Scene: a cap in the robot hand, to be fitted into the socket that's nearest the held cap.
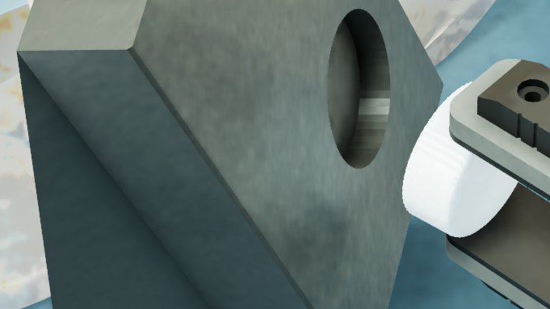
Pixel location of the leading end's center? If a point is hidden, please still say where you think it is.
[447, 148]
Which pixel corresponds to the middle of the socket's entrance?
[359, 88]
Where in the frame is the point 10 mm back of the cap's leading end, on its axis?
[485, 169]
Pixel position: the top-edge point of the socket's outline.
[359, 8]
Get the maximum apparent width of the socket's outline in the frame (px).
160 px
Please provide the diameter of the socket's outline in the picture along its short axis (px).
63 px
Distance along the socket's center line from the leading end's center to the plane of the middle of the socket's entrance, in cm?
1.83 cm
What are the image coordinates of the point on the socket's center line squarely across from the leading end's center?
[440, 88]
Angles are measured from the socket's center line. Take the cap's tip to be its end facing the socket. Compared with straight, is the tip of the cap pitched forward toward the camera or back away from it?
The tip is pitched back away from the camera.
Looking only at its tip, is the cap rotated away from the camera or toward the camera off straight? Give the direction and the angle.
Away from the camera, 5°
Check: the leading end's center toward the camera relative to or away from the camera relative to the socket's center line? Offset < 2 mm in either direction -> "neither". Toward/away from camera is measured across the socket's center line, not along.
Away
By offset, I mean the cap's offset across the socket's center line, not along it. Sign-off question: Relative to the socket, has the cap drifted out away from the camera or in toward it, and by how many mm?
Out away from the camera, 4.3 mm
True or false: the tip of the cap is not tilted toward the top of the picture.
False
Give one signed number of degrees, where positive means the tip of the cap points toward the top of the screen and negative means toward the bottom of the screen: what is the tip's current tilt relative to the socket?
26
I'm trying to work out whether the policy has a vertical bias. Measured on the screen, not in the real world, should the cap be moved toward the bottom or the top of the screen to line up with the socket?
Top
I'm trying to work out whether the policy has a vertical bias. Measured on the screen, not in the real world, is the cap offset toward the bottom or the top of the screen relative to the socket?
Bottom
